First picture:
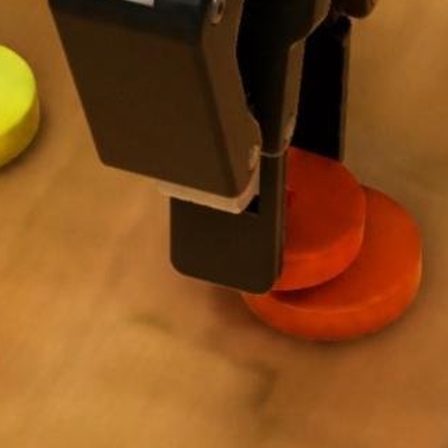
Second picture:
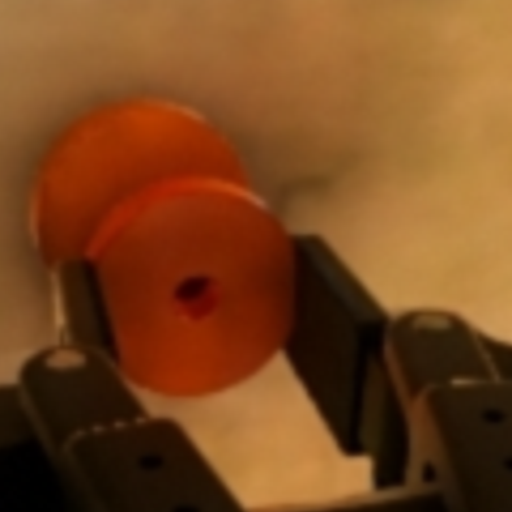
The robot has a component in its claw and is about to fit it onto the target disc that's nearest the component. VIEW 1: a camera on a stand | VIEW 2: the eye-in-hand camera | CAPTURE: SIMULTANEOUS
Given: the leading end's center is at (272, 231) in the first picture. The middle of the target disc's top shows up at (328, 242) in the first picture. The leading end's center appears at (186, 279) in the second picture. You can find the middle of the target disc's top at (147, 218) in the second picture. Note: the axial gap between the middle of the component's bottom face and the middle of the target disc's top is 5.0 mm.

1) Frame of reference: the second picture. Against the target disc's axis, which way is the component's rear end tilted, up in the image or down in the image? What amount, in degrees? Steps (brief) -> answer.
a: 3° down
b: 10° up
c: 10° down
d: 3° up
Leading end at (186, 279)
10 mm back along its center line: (198, 300)
If it were straight, that would be at (204, 303)
The difference has a component of 3.6 px up in the image
At about 5.67 px/mm, that's 3.6 / 5.67 = 0.6 mm
Its rear end leans asin(0.6 / 10) = 3° that way, so its leading end points down in the image
Answer: d

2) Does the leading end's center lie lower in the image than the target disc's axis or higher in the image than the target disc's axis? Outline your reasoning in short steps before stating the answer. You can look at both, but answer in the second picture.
Leading end at (186, 279), target disc at (147, 218)
Gap along the axis ≈ 5.0 mm
Pushed straight on, it lands at (178, 268)
Its miss has a component of 51.7 px down in the image
Scale that way ≈ 5.44 px/mm
Offset = 51.7 / 5.44 = 9.5 mm
Answer: lower
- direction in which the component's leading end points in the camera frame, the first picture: [-0.09, 0.76, 0.65]
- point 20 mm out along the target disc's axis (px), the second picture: (181, 263)
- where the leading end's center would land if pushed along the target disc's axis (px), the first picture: (273, 249)

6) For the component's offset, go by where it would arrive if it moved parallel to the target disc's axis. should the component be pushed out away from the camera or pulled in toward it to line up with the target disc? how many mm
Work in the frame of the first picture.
pushed out away from the camera, 1.3 mm

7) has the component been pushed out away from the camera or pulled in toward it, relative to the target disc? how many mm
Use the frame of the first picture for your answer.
pulled in toward the camera, 1.3 mm
